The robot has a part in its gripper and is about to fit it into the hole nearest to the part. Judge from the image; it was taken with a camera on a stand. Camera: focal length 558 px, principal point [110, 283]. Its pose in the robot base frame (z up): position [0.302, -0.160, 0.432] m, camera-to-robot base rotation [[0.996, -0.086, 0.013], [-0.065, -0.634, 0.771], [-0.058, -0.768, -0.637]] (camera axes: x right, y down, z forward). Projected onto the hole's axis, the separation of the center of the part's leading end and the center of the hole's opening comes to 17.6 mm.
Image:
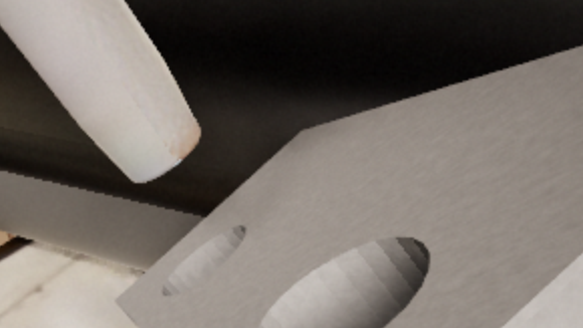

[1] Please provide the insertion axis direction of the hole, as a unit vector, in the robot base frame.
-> [0.59, -0.36, -0.72]
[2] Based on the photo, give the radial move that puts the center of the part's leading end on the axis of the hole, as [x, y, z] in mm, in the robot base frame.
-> [-4.6, 5.4, -6.5]
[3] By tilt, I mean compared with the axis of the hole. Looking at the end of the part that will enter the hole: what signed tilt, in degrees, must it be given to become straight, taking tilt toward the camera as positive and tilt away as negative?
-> 12°
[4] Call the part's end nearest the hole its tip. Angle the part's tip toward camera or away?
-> toward
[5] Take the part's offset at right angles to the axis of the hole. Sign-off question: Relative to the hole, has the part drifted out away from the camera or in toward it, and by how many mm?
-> In toward the camera, 7.4 mm
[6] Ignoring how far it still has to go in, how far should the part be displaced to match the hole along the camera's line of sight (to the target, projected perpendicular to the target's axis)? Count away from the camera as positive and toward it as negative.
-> +7.4 mm
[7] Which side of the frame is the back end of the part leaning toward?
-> Right
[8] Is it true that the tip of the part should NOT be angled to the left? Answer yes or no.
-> yes
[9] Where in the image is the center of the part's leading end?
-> [167, 160]
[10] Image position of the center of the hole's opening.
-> [201, 262]
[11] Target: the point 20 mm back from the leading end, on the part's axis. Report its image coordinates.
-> [84, 48]
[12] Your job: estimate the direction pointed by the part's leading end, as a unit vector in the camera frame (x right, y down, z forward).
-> [0.61, 0.69, 0.38]
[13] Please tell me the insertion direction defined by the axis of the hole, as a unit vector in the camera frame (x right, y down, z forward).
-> [0.66, 0.73, 0.19]
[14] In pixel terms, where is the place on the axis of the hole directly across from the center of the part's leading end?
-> [135, 183]
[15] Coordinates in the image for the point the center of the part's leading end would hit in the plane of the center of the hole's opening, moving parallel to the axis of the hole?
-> [239, 247]
